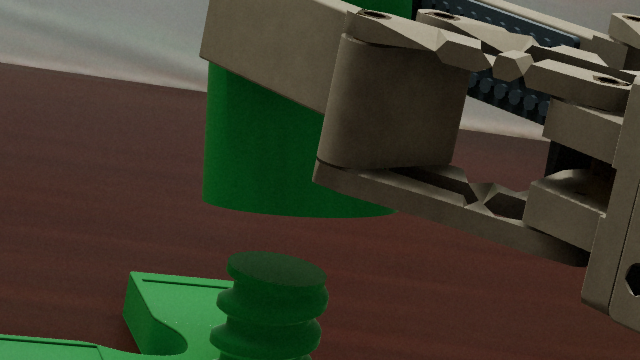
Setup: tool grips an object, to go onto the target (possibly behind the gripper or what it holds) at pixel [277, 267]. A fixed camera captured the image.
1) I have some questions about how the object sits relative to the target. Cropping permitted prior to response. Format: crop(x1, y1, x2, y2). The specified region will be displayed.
crop(170, 90, 440, 360)
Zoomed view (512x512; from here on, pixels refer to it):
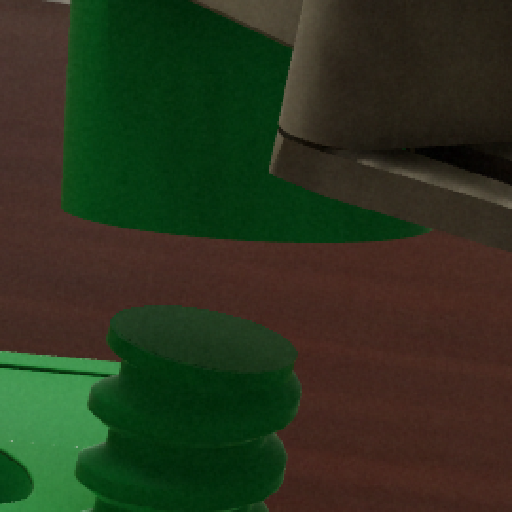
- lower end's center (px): [247, 214]
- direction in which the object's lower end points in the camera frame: [-0.06, 0.99, 0.12]
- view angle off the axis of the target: 72°
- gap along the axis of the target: 16 mm
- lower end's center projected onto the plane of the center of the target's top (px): [221, 344]
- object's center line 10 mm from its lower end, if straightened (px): [264, 130]
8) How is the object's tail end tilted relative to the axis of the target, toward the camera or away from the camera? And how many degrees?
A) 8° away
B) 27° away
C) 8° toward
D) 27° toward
A
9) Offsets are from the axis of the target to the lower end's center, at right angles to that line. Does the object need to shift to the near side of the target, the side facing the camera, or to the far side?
far
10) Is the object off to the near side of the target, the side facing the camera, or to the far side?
near
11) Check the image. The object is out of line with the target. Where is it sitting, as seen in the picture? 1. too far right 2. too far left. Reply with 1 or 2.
1
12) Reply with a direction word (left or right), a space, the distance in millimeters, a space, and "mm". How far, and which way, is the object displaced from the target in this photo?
right 2 mm
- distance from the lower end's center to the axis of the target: 3 mm
